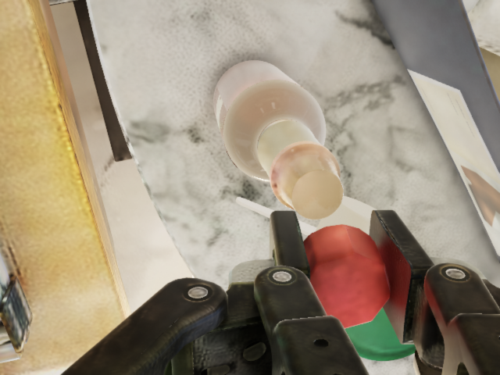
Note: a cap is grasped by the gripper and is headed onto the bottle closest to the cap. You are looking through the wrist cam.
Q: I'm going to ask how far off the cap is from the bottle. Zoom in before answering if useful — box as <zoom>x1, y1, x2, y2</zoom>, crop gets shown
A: <zoom>210, 110, 400, 300</zoom>
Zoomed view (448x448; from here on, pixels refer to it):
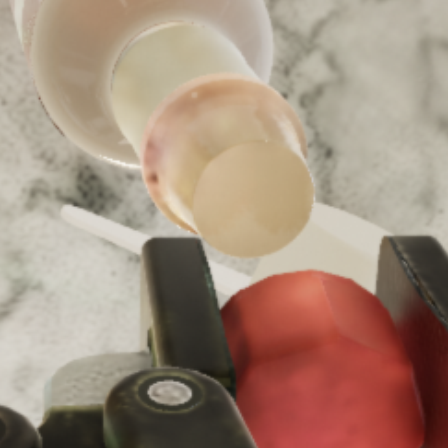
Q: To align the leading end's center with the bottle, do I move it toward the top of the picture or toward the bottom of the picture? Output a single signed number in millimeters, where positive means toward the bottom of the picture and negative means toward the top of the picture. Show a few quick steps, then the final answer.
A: Leading end at (296, 357), bottle at (253, 200)
Gap along the axis ≈ 34.9 mm
Pushed straight on, it lands at (233, 248)
Its miss has a component of 47.0 px toward the bottom of the picture
Scale that way ≈ 6.48 px/mm
Offset = 47.0 / 6.48 = 7.3 mm
=> -7.3
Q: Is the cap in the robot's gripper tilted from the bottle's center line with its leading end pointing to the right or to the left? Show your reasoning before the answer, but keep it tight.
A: Leading end at (296, 357)
10 mm back along its center line: (311, 407)
If it were straight, that would be at (319, 397)
The difference has a component of 7.2 px to the left
At about 8.58 px/mm, that's 7.2 / 8.58 = 0.8 mm
Its back end leans asin(0.8 / 10) = 5° that way, so its leading end points to the right
=> right
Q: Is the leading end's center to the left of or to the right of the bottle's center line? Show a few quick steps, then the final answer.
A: Leading end at (296, 357), bottle at (253, 200)
Gap along the axis ≈ 34.9 mm
Pushed straight on, it lands at (233, 248)
Its miss has a component of 18.2 px to the left
Scale that way ≈ 6.82 px/mm
Offset = 18.2 / 6.82 = 2.7 mm
=> left
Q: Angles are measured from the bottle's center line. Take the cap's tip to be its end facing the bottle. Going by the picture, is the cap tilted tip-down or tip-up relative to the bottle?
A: tip-up
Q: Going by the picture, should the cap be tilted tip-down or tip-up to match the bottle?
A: tip-down
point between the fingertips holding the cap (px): (281, 307)
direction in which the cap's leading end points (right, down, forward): [-0.04, -0.45, 0.89]
